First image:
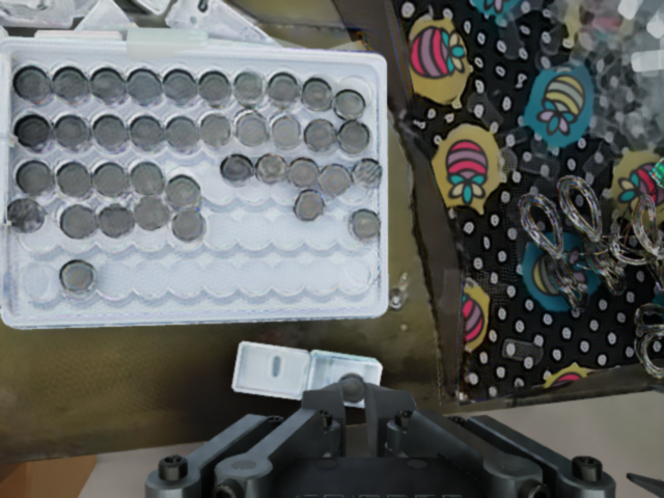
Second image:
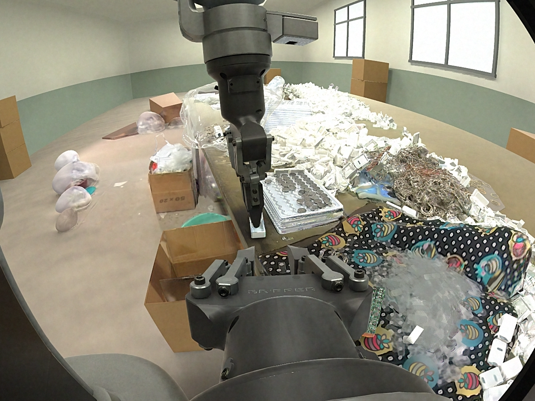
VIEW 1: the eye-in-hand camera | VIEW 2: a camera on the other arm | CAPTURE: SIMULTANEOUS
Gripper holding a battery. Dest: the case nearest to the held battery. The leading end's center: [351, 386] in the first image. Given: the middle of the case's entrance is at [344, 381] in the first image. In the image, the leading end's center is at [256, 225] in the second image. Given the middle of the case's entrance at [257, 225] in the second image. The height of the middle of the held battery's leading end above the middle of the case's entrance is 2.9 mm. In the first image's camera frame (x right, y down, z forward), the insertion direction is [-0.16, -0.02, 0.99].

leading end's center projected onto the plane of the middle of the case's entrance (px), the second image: [256, 227]

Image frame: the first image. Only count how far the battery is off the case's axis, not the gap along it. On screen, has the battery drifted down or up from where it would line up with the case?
Down
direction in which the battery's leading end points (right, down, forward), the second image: [0.11, 0.91, 0.39]
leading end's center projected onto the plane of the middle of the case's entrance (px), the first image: [349, 384]
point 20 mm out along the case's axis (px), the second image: [257, 212]

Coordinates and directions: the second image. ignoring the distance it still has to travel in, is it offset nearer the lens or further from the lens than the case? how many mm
nearer the lens, 2.3 mm

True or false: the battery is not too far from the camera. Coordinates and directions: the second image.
True
